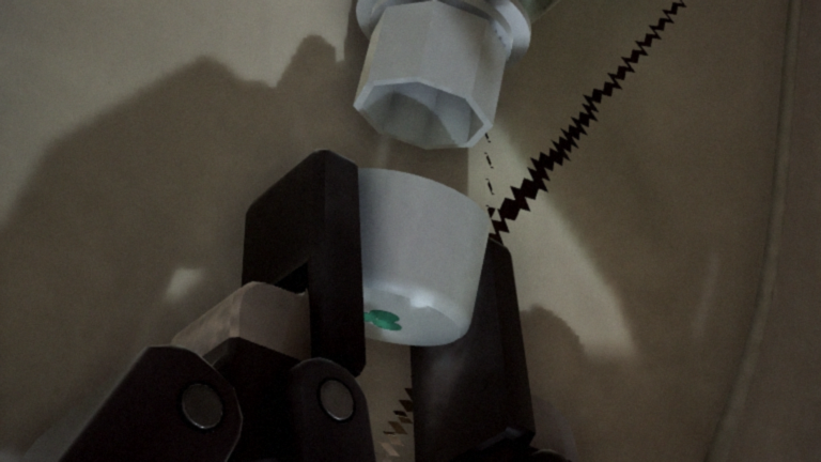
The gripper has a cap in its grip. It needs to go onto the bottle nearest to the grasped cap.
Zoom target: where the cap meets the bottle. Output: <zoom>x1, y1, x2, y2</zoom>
<zoom>200, 0, 620, 420</zoom>
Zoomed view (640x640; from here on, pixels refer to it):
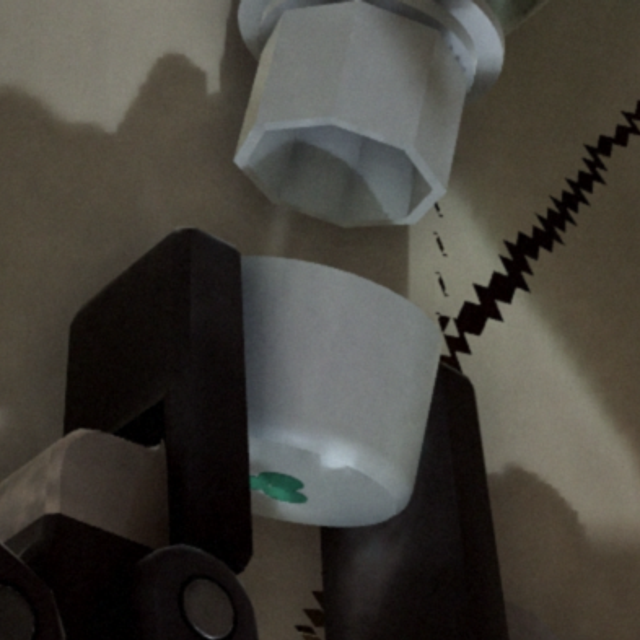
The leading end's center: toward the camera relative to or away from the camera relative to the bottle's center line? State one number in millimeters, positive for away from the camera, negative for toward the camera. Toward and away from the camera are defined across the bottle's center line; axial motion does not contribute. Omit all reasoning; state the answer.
2
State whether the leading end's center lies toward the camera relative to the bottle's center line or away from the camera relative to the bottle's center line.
Away
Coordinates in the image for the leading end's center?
(308, 322)
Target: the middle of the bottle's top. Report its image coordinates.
(337, 176)
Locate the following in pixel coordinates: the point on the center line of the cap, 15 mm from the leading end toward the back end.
(278, 447)
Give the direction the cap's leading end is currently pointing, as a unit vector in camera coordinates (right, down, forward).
[0.21, -0.90, 0.38]
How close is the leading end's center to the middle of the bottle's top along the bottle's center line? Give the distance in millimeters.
17 mm
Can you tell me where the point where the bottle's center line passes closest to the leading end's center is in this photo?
(305, 312)
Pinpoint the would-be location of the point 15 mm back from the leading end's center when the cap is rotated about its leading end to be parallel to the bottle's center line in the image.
(279, 447)
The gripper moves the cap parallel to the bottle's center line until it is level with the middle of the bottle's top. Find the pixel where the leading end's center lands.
(340, 187)
